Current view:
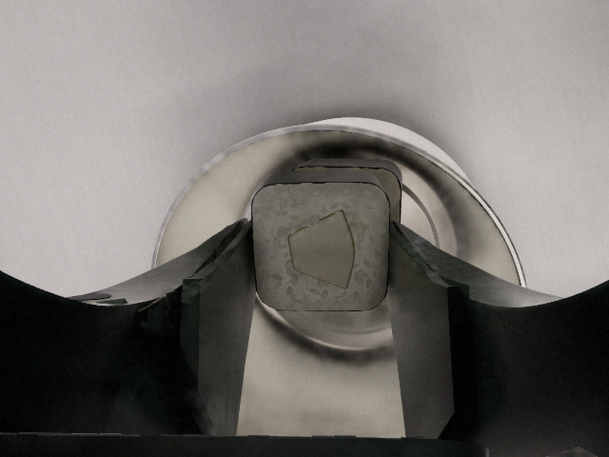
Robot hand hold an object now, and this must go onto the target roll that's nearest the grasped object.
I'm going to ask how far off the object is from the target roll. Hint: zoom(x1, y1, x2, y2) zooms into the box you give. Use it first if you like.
zoom(200, 90, 500, 390)
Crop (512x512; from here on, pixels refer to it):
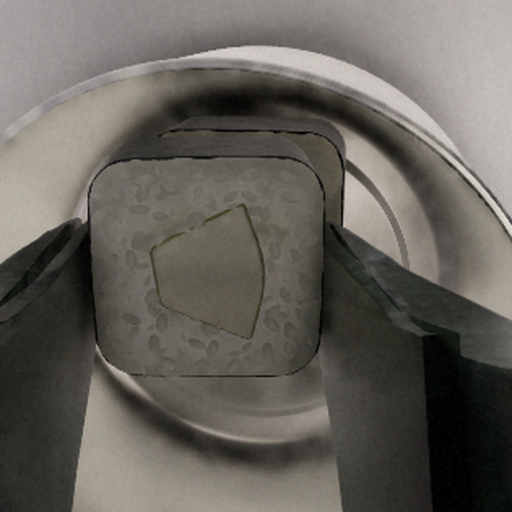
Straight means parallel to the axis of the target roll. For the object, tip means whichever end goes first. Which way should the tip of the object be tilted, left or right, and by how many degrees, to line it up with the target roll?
Right, 9.9 degrees
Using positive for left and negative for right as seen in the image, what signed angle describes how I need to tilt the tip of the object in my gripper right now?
-9.9°
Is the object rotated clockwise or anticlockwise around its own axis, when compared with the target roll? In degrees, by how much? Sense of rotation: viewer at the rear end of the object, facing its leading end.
anticlockwise, 0.5°
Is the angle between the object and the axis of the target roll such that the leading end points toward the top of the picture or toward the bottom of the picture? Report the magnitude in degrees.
up, 0.7°
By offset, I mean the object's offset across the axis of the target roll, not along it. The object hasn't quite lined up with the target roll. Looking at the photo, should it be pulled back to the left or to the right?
It should be pulled back to the right.
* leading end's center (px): [208, 234]
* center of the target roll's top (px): [239, 230]
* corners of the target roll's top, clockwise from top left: [140, 128], [346, 131], [336, 330], [145, 316]
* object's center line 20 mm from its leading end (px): [206, 266]
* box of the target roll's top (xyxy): [140, 128, 346, 330]
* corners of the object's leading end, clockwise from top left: [103, 136], [312, 133], [307, 327], [114, 327]
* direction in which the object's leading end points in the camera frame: [0.06, -0.29, 0.96]
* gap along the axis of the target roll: 6.4 mm
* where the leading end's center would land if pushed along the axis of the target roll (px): [214, 226]
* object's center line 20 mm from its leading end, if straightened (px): [187, 264]
